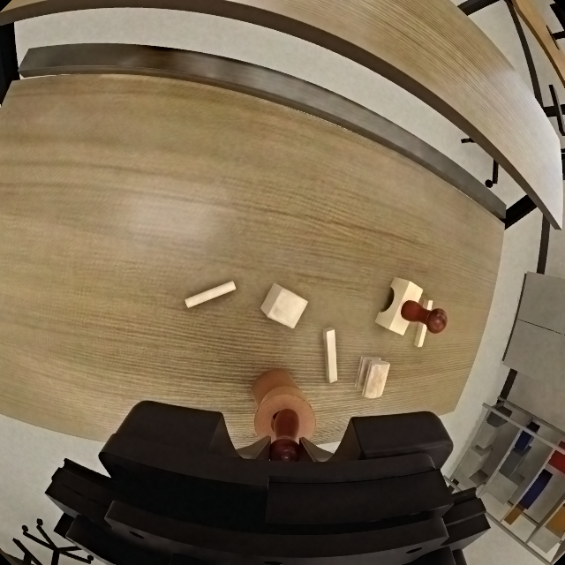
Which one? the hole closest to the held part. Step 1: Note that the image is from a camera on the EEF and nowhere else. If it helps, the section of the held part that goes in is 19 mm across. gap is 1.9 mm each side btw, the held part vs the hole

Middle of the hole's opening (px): (285, 423)
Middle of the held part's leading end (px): (287, 418)
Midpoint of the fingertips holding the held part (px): (283, 441)
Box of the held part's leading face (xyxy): [276, 408, 299, 428]
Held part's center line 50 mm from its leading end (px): (285, 444)

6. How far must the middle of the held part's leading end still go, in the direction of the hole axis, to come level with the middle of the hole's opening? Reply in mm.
Unclear from nearly end-on: about 0 to 18 mm. A side view would settle it.
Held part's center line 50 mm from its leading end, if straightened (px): (288, 437)
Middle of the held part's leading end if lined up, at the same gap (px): (285, 423)
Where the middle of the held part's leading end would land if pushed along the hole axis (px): (287, 418)

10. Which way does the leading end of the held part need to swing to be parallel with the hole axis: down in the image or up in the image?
Down

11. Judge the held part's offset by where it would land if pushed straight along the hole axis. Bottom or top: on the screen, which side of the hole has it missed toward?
top

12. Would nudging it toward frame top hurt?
Yes

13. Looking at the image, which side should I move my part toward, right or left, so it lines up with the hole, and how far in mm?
Left, 2.0 mm

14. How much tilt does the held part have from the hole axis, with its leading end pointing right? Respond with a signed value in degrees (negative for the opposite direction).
1
